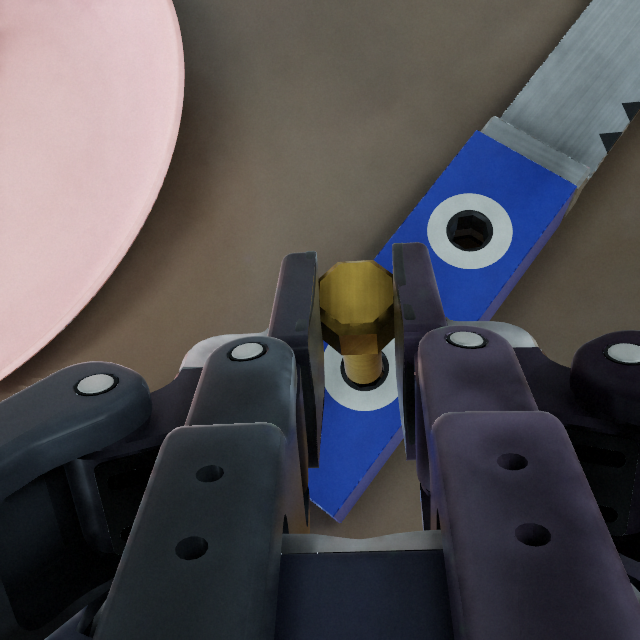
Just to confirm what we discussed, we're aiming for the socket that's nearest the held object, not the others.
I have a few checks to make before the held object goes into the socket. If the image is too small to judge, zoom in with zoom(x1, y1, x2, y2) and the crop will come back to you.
zoom(270, 300, 450, 480)
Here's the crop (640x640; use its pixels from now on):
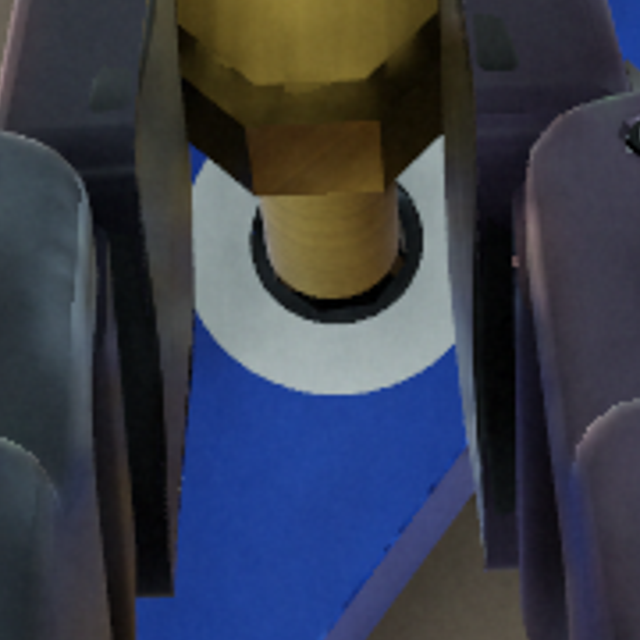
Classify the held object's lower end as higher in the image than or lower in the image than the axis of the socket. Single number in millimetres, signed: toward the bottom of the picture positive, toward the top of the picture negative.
5
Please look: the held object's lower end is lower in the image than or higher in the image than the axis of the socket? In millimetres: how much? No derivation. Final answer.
5 mm lower
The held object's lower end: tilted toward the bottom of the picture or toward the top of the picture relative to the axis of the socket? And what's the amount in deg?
12° down
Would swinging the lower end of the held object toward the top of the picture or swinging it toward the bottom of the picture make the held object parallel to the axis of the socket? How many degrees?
12° up
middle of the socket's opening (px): (335, 239)
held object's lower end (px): (333, 254)
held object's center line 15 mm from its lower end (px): (321, 129)
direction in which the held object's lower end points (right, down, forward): [0.10, 0.52, 0.85]
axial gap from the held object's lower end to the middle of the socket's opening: 15 mm
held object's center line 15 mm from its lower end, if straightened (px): (322, 182)
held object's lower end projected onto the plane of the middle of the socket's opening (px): (344, 314)
